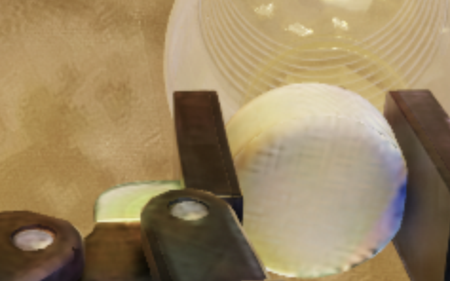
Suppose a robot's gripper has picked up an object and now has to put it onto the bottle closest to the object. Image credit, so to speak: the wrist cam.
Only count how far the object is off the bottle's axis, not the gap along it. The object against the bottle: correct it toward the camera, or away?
toward the camera

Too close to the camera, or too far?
Too far.

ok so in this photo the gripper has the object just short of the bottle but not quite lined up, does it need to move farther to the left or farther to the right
farther to the right

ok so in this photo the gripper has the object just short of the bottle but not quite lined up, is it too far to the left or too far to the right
too far to the left

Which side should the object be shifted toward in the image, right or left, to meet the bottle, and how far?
Right, 3.8 mm

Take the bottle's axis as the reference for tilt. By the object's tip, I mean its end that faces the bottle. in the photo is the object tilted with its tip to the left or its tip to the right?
left

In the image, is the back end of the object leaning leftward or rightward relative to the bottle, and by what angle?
Rightward, 10°

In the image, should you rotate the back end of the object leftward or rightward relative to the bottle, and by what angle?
Leftward, 10°

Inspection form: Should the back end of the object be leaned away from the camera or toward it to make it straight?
The back end should be leaned 10° toward the camera.

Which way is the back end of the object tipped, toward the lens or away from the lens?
Away from the lens
